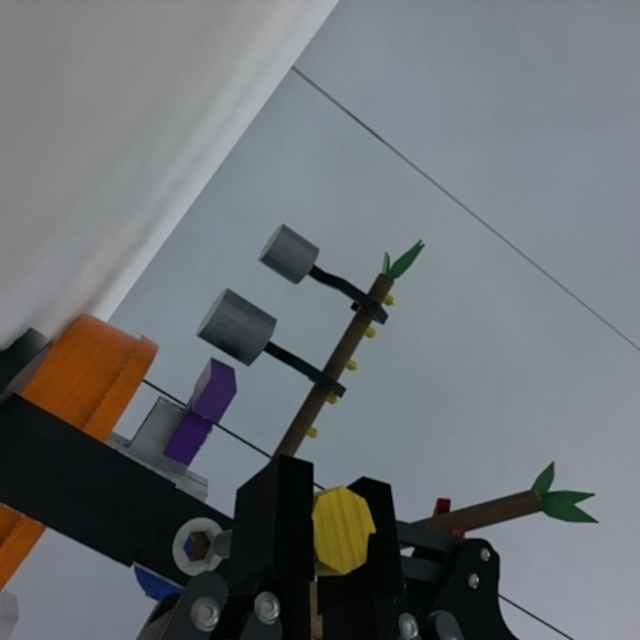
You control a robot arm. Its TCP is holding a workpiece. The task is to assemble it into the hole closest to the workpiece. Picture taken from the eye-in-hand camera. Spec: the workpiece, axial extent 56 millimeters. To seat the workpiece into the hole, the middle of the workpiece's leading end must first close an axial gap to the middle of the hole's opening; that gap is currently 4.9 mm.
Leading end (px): (217, 545)
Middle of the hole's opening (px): (199, 546)
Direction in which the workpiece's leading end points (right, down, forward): [-0.54, 0.36, 0.76]
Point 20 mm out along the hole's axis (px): (226, 550)
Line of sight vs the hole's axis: 18 degrees
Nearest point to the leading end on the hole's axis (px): (205, 547)
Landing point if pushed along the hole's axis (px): (211, 544)
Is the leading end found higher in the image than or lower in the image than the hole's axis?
Higher
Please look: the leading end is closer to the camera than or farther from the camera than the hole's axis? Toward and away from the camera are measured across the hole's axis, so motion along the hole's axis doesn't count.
Farther
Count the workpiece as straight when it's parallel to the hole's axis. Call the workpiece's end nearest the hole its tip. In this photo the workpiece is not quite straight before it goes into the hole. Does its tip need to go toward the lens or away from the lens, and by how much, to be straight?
Away from the lens, 3°
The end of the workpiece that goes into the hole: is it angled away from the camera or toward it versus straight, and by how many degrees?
Toward the camera, 3°
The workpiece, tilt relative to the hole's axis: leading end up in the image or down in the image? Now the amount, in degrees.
Down, 6 degrees
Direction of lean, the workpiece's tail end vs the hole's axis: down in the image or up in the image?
Up
